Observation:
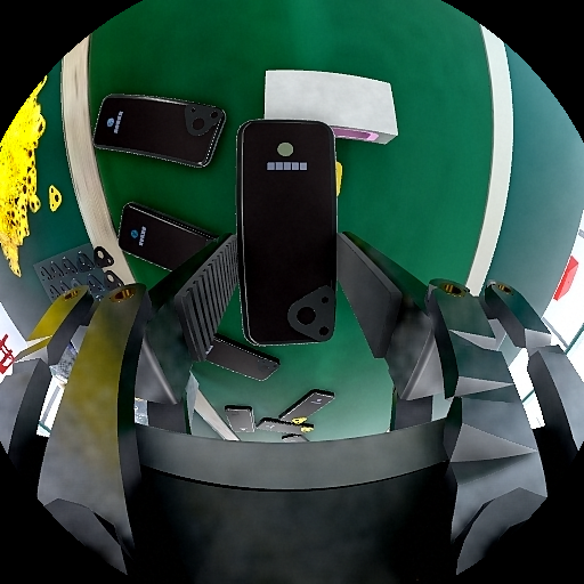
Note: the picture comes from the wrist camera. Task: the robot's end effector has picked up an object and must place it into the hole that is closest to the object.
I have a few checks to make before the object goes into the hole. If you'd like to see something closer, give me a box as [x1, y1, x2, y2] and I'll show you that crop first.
[40, 70, 370, 400]
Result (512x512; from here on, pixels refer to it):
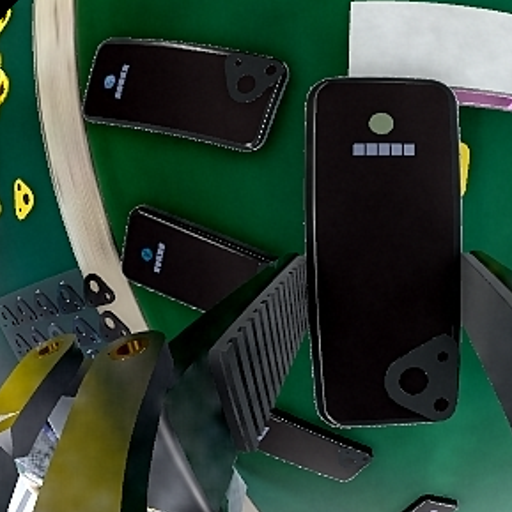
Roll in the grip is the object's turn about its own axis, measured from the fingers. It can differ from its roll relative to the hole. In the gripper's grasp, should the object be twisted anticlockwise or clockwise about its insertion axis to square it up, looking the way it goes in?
Anticlockwise
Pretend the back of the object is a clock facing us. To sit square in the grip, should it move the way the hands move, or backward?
It should move backward, 4°.
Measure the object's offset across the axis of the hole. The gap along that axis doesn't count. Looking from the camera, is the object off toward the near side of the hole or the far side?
Near side
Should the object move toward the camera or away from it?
away
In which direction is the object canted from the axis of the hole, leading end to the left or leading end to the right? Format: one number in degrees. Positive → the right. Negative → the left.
0
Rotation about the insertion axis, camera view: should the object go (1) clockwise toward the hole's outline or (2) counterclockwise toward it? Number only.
2
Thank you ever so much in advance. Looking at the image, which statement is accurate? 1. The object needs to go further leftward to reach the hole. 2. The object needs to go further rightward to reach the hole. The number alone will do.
2
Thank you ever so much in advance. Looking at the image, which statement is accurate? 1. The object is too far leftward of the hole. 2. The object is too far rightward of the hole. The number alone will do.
1
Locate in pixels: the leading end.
(381, 79)
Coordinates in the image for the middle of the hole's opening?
(448, 95)
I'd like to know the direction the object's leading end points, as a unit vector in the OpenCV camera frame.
[-0.02, -0.97, -0.25]
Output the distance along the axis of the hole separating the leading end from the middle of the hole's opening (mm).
1.2 mm
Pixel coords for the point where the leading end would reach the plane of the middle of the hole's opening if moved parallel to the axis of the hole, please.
(381, 76)
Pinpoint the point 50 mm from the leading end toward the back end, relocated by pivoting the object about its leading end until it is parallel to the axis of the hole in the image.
(383, 226)
